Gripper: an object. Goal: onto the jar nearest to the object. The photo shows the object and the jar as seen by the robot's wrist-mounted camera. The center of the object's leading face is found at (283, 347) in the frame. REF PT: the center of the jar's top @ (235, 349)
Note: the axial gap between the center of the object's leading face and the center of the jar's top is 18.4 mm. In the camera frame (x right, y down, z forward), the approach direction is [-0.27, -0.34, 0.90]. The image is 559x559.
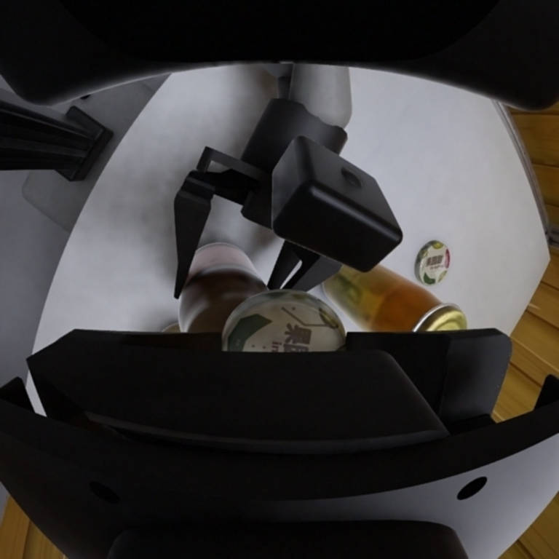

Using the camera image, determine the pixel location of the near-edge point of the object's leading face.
(267, 289)
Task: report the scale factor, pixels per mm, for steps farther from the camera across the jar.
1.6
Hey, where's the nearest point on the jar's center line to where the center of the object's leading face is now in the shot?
(241, 370)
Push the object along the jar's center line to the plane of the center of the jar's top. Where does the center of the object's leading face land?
(273, 328)
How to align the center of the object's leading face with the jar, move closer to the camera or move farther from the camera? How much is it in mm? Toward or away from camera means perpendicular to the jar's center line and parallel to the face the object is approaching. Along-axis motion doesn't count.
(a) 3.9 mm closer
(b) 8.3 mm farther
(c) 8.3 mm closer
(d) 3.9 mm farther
d
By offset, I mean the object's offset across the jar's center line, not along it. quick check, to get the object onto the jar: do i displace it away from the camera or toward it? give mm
away from the camera, 3.9 mm
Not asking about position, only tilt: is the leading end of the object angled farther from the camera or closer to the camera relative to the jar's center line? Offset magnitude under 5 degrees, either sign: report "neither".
Farther
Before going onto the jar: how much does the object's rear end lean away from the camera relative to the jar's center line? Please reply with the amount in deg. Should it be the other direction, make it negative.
-8.5
